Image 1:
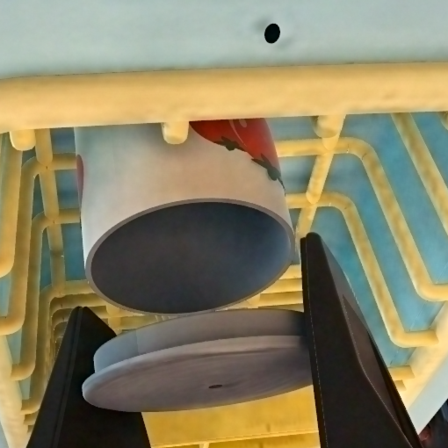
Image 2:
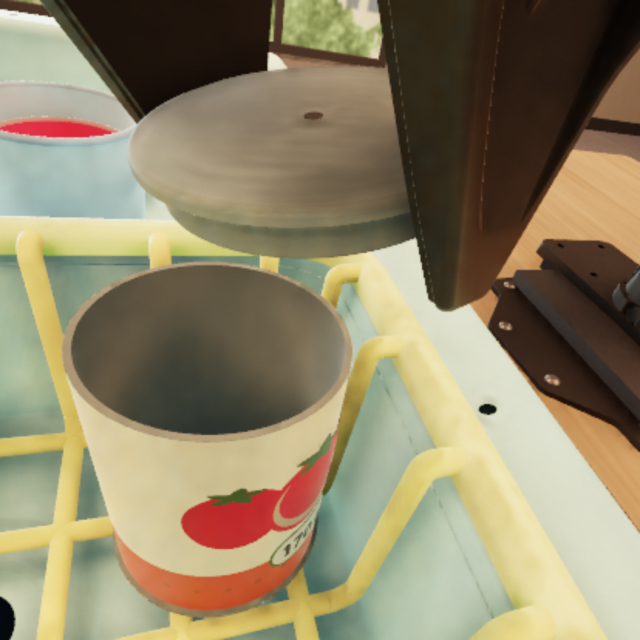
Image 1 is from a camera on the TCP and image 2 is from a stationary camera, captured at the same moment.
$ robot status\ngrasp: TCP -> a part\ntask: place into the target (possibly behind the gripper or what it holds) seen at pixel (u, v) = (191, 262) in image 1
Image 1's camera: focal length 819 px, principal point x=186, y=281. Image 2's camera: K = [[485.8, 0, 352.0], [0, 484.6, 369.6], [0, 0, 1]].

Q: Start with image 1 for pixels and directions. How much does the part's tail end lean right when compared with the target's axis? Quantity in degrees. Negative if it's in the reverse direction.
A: -1
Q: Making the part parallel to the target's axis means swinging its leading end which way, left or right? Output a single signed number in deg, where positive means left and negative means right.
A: +1
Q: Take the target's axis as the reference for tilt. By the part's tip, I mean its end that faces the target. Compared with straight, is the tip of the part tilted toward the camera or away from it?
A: The tip is tilted 13° toward the camera.
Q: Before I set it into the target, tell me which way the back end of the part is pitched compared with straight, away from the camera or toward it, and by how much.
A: Away from the camera by 13°
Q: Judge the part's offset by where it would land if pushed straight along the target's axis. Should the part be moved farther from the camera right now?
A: Yes
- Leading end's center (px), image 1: x=209, y=344
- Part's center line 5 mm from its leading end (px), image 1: x=213, y=372
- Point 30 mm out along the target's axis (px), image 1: x=212, y=392
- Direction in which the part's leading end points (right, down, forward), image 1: [-0.13, -0.94, 0.33]
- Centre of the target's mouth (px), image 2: x=217, y=335
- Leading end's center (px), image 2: x=319, y=174
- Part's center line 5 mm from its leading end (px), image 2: x=316, y=136
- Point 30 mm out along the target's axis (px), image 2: x=218, y=144
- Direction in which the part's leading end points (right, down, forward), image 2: [0.03, 0.69, 0.73]
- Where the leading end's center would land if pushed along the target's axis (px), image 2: x=297, y=328
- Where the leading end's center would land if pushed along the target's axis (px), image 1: x=189, y=224
